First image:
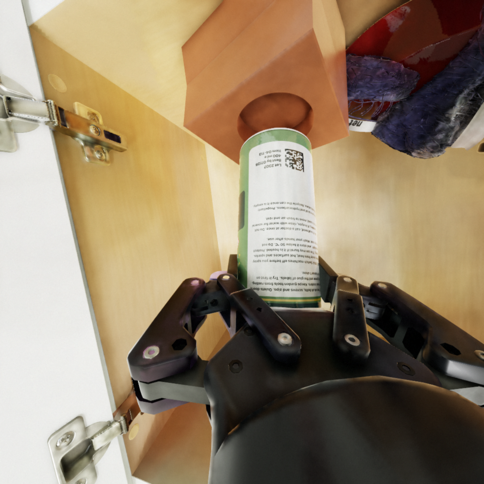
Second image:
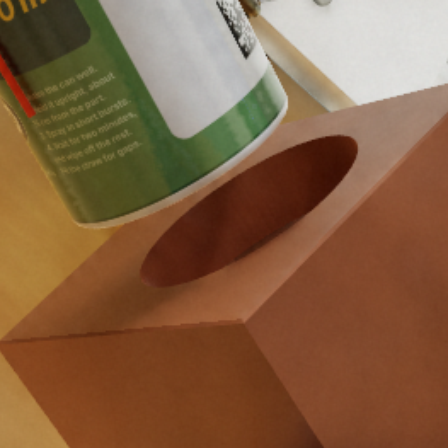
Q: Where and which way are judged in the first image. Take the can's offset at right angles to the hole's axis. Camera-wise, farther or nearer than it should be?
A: Farther

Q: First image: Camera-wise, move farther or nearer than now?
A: Nearer

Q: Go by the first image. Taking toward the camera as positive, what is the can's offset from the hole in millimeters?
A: -8.1 mm

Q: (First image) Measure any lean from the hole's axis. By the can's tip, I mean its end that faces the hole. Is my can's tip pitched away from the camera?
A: Yes.

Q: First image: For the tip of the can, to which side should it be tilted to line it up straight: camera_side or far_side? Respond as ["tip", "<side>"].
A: ["tip", "camera_side"]

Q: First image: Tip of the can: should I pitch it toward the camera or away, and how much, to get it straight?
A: Toward, 3°
